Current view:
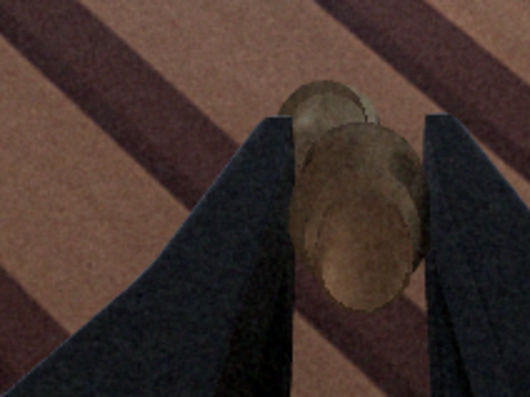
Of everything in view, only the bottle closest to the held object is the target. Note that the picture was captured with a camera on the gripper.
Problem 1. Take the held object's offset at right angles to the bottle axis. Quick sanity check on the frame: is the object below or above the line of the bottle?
Below
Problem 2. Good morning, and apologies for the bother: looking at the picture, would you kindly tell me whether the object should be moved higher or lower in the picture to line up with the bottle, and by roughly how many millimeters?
Higher, by 7.9 mm
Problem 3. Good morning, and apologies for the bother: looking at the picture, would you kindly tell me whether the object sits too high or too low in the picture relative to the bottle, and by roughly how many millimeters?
Too low, by 7.9 mm
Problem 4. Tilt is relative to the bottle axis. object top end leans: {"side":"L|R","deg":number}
{"side":"R","deg":2}
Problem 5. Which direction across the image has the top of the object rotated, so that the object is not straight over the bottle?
Right
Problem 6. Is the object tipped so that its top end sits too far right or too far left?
right
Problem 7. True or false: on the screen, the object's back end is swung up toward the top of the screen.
False
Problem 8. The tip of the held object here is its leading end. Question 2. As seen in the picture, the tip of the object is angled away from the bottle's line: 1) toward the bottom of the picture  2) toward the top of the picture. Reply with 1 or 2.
2
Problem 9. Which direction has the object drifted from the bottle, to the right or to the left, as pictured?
It has drifted to the right.
